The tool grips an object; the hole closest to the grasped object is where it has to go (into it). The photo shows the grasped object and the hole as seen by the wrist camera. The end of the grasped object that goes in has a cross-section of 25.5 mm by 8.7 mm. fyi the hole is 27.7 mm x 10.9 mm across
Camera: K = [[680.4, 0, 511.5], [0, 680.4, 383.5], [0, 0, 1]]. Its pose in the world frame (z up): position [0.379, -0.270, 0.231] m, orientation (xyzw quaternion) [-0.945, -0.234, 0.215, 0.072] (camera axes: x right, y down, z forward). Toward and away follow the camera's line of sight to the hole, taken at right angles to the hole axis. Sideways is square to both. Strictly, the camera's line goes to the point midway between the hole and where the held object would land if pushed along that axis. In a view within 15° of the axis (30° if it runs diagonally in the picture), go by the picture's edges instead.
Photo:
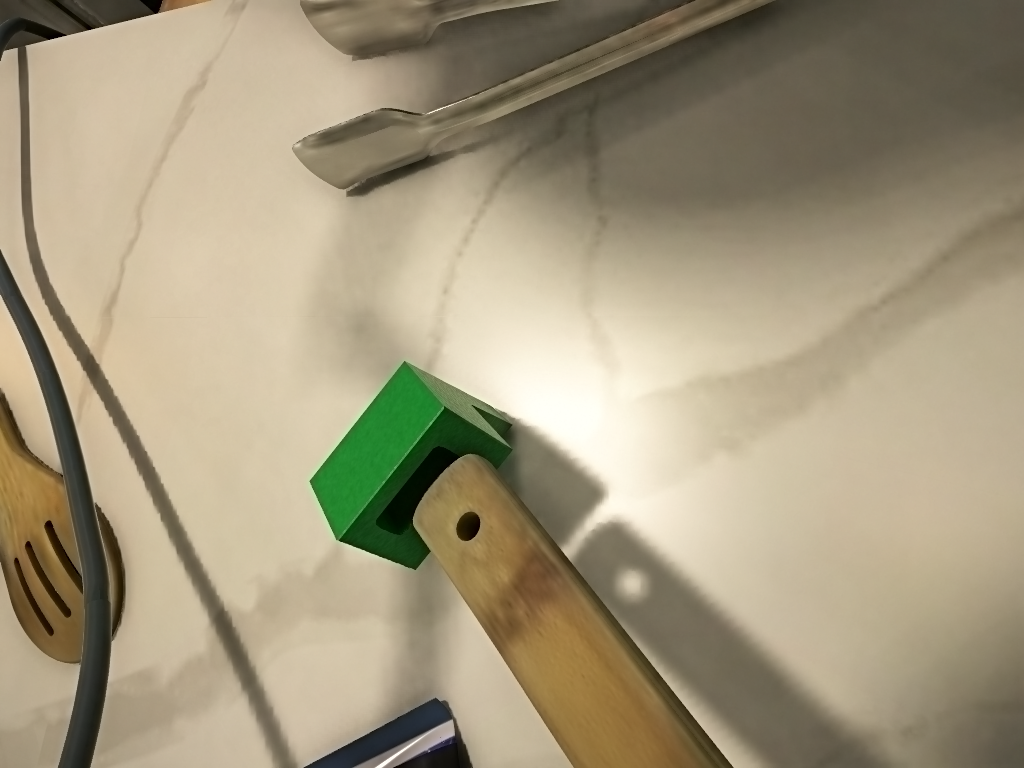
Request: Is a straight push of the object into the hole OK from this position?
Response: No. Tilt the object's rear end 6.0 degrees nearer to the camera, pivoting on its leading end. Move the object 0.63 cm to the left. Then slide it straight in.

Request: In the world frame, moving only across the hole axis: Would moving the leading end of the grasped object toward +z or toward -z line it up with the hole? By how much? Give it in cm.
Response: +z, 0.24 cm

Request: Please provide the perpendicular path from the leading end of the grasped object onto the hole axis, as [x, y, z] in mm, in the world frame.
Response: [-2.2, -5.4, 2.4]

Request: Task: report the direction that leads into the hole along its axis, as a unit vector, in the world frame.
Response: [-0.90, 0.19, -0.40]

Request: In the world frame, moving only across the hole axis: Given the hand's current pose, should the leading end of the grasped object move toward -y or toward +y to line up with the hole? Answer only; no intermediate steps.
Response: -y

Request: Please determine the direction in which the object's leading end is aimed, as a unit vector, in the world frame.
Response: [-0.92, 0.23, -0.31]
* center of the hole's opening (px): x=419, y=491
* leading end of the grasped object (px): x=443, y=483
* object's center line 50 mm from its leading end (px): x=547, y=625
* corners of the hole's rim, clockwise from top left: x=437, y=443, x=464, y=459, x=401, y=537, x=372, y=524
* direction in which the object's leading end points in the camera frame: [-0.52, -0.51, 0.69]
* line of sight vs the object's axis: 48.9 degrees
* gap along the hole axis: 0.26 cm
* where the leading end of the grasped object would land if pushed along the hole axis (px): x=439, y=478
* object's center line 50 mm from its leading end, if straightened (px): x=538, y=614
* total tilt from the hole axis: 6.0 degrees
